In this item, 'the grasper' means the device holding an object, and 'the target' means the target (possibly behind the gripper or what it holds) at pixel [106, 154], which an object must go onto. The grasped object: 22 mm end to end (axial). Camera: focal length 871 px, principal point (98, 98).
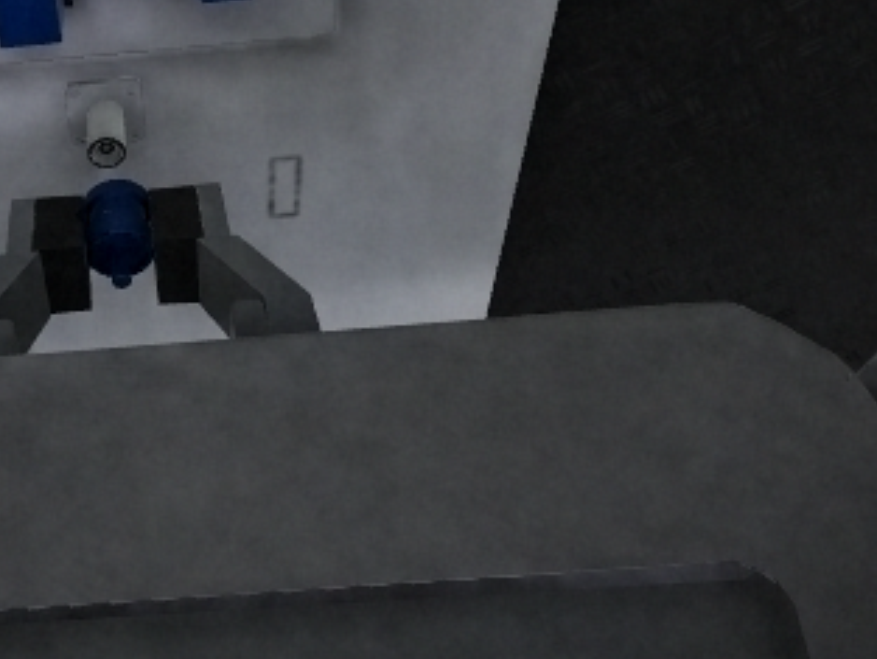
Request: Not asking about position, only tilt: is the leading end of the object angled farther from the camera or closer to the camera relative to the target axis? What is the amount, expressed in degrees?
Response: Closer, 1°
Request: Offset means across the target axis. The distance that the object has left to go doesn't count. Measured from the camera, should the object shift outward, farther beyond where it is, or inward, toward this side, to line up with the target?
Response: Inward
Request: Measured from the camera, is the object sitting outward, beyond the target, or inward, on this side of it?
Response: Outward
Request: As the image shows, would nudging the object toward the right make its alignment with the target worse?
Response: Yes
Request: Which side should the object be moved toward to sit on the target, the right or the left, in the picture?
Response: left
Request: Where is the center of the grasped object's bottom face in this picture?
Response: (117, 203)
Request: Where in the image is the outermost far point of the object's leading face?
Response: (118, 229)
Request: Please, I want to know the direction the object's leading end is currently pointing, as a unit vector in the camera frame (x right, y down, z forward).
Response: [-0.02, -0.58, 0.81]
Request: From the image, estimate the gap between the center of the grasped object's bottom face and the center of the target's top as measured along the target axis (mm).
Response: 11.5 mm
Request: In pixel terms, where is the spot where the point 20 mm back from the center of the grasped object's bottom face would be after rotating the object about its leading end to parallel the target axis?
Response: (120, 273)
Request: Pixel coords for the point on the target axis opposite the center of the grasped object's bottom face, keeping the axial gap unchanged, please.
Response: (108, 188)
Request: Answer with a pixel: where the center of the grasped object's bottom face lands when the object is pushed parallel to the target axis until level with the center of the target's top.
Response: (115, 169)
